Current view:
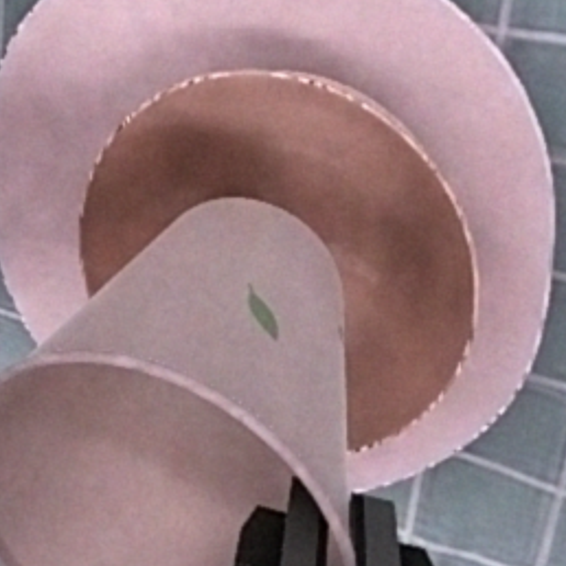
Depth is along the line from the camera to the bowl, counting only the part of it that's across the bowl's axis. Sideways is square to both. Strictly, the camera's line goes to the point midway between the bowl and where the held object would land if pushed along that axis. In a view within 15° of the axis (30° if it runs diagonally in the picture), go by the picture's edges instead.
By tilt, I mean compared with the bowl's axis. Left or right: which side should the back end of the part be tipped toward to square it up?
Left

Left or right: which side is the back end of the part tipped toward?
Right

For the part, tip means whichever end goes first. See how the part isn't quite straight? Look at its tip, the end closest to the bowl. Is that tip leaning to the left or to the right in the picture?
Left

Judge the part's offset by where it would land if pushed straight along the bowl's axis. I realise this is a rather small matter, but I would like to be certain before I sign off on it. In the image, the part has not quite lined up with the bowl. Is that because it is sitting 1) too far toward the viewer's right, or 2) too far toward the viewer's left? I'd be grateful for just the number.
2

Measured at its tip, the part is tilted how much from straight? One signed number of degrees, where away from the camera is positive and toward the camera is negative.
-6°

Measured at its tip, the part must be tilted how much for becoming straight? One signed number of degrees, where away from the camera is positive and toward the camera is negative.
+6°
